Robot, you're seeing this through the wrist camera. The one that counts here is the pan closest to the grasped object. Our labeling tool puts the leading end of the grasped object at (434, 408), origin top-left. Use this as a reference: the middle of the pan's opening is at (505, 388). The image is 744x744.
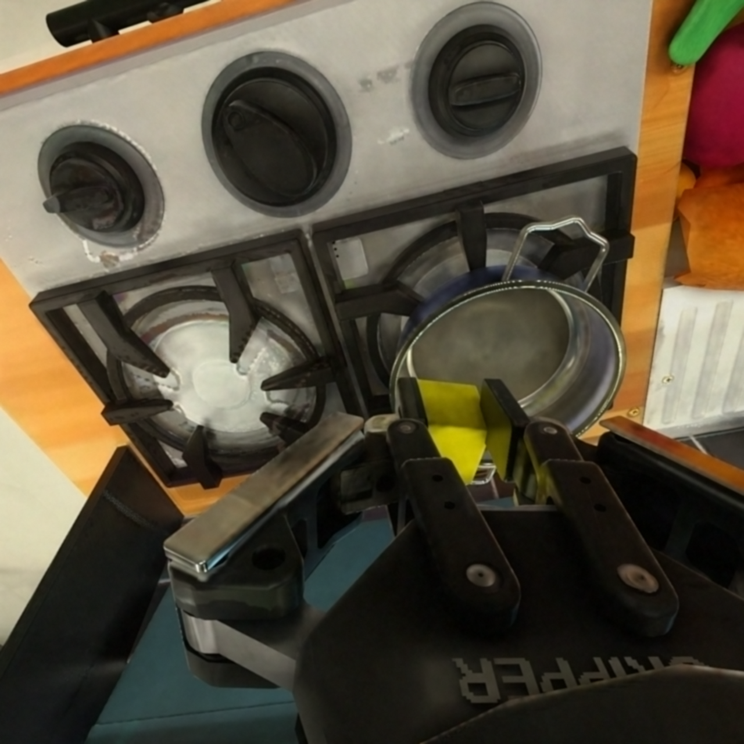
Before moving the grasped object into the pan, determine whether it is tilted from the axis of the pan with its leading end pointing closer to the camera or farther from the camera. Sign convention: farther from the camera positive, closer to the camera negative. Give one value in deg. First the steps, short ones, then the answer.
If it were straight, the grasped object would be seen about 41° from end-on
It's seen about 40° from end-on
Its rear end leans 41 - 40 = 1° closer to the camera, so its leading end points farther from the camera
Answer: 1

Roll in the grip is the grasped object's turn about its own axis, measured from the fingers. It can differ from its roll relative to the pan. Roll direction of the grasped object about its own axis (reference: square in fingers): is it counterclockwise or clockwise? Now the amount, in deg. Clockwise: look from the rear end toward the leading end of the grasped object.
clockwise, 7°

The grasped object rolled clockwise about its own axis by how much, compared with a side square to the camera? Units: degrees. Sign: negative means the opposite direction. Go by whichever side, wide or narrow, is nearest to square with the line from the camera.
22

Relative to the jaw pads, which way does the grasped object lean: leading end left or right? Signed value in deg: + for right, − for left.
-1
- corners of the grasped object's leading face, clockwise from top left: (407, 377), (476, 384), (458, 436), (395, 430)
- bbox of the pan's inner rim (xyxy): [398, 289, 617, 462]
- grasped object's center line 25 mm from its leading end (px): (442, 449)
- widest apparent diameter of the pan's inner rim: 225 px
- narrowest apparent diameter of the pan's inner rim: 167 px
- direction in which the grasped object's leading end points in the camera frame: [-0.02, -0.56, 0.83]
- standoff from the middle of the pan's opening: 4.3 mm
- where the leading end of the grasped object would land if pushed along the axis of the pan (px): (433, 402)
